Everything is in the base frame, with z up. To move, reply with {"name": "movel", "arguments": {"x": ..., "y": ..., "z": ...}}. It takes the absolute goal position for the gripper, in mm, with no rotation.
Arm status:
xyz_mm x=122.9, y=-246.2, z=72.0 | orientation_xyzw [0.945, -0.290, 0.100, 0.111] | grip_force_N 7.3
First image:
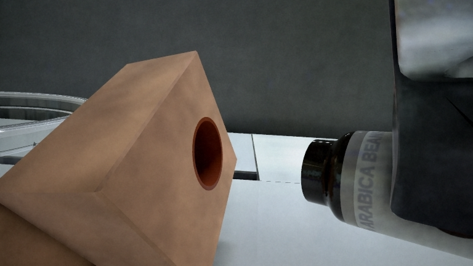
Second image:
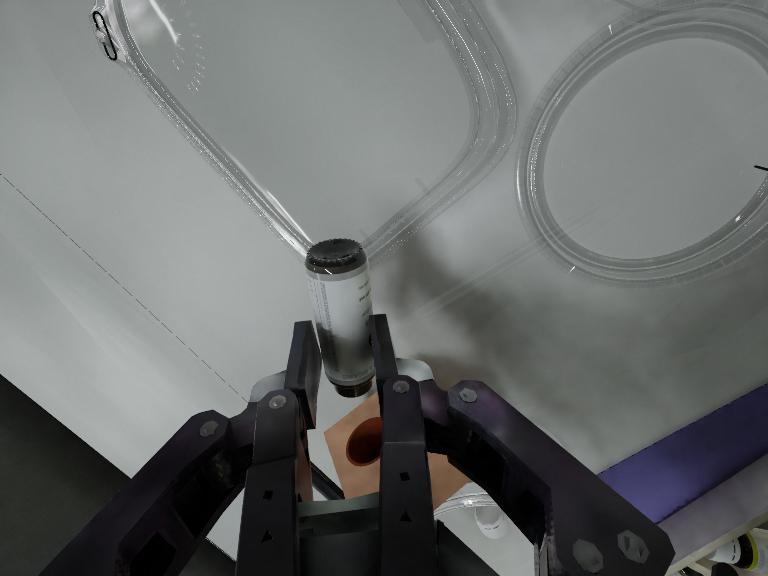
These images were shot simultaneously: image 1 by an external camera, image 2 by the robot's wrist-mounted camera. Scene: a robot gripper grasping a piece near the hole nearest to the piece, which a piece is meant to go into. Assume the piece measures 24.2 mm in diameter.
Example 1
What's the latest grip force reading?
7.3 N
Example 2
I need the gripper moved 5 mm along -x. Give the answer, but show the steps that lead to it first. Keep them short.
Now at x=122.9, y=-246.2, z=72.0
Move by x=-5.0, y=0.0, z=0.0
x: 122.9 - 5.0 = 117.9
y: -246.2 + 0.0 = -246.2
z: 72.0 + 0.0 = 72.0
So: {"name": "movel", "arguments": {"x": 117.9, "y": -246.2, "z": 72.0}}
